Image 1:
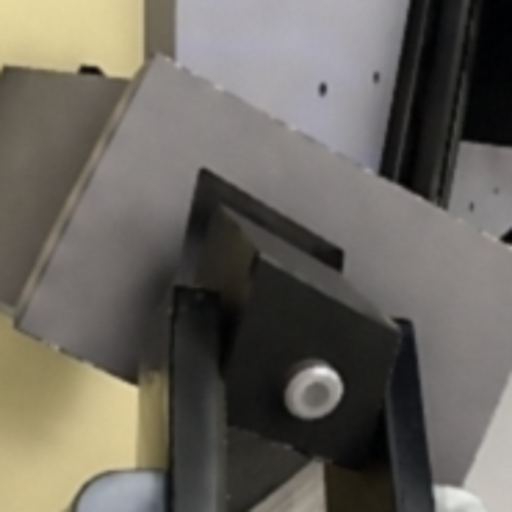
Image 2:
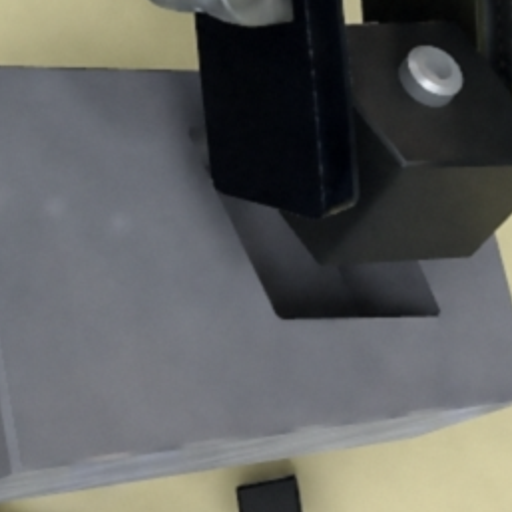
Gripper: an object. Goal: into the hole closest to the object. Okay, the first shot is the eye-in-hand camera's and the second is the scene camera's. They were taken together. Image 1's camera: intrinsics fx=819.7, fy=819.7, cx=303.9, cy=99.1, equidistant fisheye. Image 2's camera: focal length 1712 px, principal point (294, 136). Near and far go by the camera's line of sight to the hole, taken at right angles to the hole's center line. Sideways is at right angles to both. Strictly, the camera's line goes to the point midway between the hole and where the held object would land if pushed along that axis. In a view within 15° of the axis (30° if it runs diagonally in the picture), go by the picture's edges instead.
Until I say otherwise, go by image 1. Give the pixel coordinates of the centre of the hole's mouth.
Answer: (261, 293)
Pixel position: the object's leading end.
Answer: (264, 306)
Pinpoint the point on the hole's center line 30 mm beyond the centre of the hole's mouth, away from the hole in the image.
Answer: (325, 311)
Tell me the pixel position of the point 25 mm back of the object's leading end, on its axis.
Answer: (315, 374)
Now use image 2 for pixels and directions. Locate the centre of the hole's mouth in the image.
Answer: (318, 224)
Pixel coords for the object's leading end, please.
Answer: (345, 196)
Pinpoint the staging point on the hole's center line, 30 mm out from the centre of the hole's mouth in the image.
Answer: (458, 154)
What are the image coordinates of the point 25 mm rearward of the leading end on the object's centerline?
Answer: (431, 92)
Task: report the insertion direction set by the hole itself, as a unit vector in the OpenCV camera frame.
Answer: [-0.59, 0.34, 0.74]
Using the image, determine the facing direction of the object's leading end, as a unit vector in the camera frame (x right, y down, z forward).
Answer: [-0.42, 0.56, 0.71]
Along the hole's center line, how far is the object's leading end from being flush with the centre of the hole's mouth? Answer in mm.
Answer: 6.4 mm
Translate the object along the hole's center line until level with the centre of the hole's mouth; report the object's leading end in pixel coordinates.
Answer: (318, 210)
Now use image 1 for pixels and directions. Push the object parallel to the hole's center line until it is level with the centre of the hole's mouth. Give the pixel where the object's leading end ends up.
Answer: (253, 302)
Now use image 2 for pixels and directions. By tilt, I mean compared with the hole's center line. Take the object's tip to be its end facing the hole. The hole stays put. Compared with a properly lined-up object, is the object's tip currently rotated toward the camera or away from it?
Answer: The tip is rotated 2° away from the camera.
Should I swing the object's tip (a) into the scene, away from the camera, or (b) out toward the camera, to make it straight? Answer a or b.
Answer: b
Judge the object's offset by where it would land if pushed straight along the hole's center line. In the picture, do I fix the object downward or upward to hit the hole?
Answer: Fix it downward in the picture.
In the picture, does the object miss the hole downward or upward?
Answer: It misses upward in the picture.
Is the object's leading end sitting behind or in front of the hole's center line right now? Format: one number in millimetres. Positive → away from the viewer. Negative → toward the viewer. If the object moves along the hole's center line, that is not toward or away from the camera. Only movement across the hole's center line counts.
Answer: 1.2
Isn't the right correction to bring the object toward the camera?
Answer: Yes
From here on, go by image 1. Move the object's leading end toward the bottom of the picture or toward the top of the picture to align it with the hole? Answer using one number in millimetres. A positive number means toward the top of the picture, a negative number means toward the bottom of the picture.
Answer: 2.0
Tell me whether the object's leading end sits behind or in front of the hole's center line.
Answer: in front
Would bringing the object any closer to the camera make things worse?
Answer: Yes
